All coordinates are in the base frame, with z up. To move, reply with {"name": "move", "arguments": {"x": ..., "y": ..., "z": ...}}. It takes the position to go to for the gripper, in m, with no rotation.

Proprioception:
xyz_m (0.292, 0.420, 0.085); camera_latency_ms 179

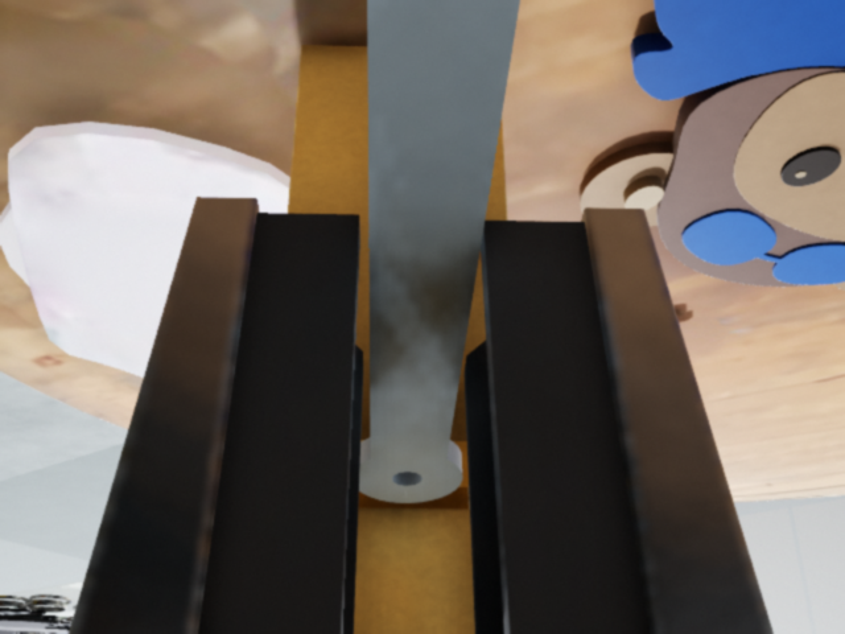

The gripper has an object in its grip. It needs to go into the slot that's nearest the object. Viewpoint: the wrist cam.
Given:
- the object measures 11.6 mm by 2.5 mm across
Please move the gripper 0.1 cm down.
{"name": "move", "arguments": {"x": 0.292, "y": 0.420, "z": 0.084}}
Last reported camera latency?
179 ms
